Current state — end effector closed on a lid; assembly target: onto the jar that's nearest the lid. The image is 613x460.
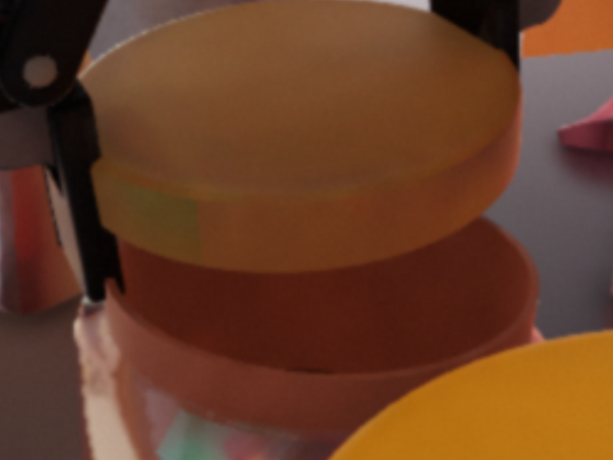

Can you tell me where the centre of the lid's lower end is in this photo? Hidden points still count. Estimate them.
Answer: (294, 137)
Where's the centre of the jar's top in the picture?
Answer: (323, 258)
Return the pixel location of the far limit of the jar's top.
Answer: (323, 176)
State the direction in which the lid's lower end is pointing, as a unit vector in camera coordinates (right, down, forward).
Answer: [0.16, 0.87, 0.47]
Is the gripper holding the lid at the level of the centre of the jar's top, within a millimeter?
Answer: no
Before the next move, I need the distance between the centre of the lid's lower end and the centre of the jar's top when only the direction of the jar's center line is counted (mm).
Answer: 16.8 mm
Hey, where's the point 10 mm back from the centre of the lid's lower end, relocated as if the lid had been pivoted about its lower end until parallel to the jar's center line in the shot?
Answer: (295, 82)
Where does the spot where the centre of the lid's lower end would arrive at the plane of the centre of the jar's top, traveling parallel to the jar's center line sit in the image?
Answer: (290, 224)
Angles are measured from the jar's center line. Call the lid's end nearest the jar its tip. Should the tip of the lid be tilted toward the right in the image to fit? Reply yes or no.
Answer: no
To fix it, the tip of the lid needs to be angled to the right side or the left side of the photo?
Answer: It needs to be angled to the left side.
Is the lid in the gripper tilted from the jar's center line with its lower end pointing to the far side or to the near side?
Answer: far side
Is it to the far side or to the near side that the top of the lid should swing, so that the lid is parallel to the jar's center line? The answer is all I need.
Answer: far side
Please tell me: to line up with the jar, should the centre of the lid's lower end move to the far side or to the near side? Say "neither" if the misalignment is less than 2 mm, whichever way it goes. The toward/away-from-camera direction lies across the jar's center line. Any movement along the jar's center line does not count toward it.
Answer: near side
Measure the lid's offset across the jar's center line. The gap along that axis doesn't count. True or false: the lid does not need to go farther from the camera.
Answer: True
